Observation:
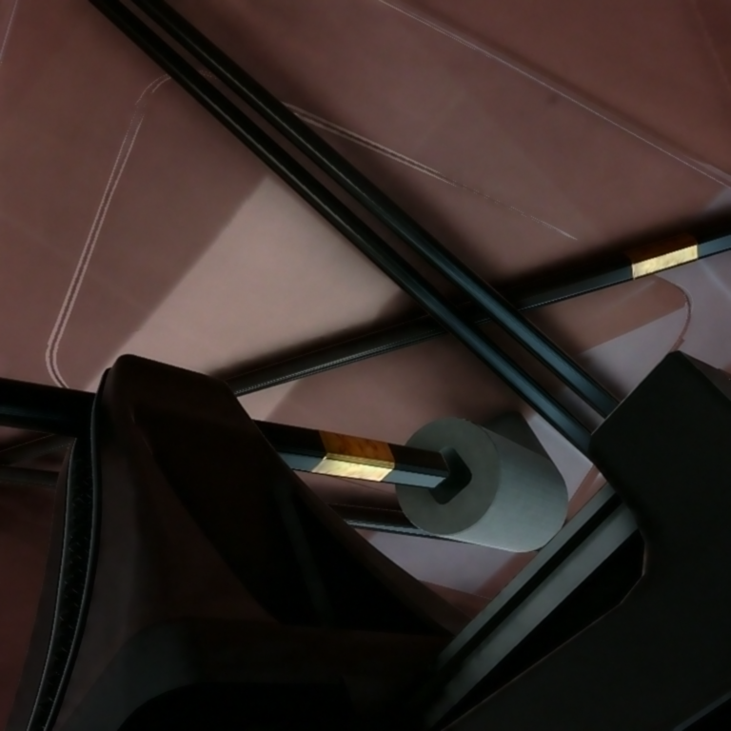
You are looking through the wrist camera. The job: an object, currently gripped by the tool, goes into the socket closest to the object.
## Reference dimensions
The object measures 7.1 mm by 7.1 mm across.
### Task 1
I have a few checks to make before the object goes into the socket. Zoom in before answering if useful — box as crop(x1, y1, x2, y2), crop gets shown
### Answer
crop(320, 340, 540, 560)
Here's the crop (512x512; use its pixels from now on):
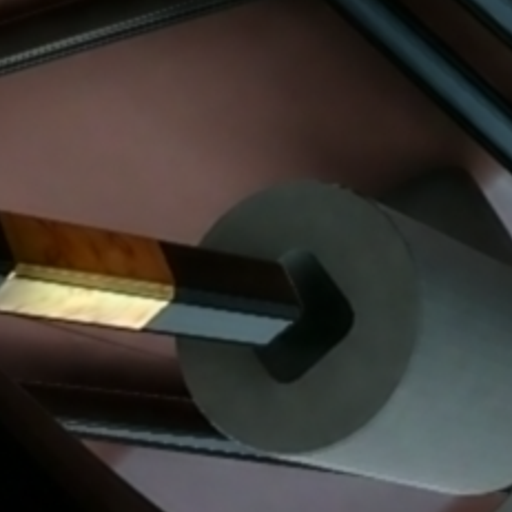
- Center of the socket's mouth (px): x=292, y=315
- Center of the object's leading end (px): x=272, y=304
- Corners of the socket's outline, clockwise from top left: x=223, y=309, x=301, y=237, x=363, y=320, x=282, y=394
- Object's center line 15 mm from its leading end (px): x=165, y=287
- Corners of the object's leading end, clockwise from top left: x=236, y=295, x=282, y=255, x=310, y=314, x=262, y=354
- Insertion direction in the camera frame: [0.54, 0.27, 0.80]
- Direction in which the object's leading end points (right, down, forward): [0.72, 0.19, 0.67]
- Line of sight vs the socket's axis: 29°
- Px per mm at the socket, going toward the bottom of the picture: 9.8

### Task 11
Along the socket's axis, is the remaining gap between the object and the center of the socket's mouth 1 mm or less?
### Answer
No
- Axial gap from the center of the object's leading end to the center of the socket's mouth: 10.0 mm
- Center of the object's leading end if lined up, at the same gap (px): x=245, y=299
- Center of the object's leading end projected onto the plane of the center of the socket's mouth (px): x=318, y=320
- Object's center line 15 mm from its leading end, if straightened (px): x=196, y=278

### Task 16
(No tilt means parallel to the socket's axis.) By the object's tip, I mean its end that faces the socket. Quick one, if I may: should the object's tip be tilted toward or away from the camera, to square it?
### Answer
Away

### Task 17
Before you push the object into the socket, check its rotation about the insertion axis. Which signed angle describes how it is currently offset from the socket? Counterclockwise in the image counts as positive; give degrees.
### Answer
-9°

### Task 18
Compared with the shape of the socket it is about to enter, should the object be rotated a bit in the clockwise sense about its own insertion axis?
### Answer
No

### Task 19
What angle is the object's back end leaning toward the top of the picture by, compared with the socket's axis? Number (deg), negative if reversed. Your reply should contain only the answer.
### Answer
-7

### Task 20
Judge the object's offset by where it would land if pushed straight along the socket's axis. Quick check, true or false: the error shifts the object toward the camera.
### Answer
True

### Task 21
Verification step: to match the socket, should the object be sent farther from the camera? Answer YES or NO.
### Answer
YES
